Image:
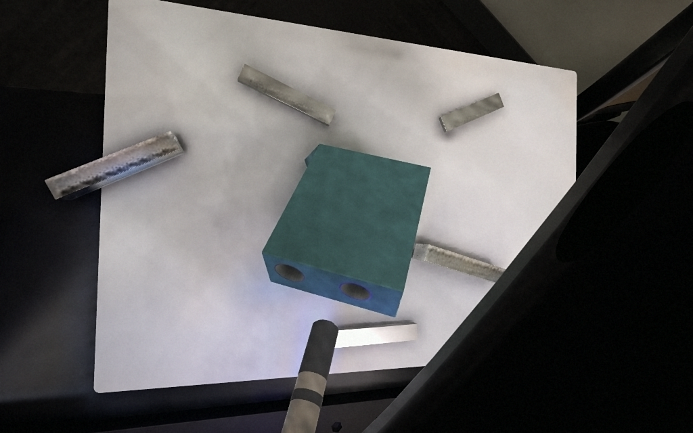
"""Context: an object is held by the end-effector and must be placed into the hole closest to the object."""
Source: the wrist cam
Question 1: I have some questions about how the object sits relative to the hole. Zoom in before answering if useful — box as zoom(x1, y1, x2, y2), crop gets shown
zoom(220, 240, 390, 410)
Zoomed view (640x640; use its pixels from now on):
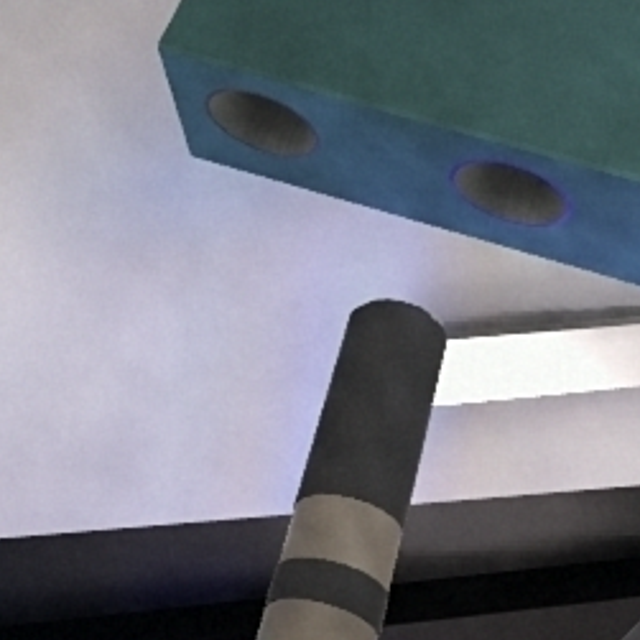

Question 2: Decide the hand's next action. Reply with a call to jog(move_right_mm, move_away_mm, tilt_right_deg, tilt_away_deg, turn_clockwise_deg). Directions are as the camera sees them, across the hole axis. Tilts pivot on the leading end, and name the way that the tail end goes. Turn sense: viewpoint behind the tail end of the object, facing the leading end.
jog(6.0, -2.1, -4, 10, 0)
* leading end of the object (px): (399, 324)
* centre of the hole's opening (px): (510, 193)
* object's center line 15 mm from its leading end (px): (357, 484)
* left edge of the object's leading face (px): (350, 310)
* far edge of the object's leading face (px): (392, 349)
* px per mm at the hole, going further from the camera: 4.7
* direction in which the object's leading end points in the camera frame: [0.19, -0.65, 0.73]
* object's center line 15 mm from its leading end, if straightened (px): (341, 490)
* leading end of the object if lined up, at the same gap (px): (465, 338)
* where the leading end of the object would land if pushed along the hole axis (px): (448, 183)
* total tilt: 11°
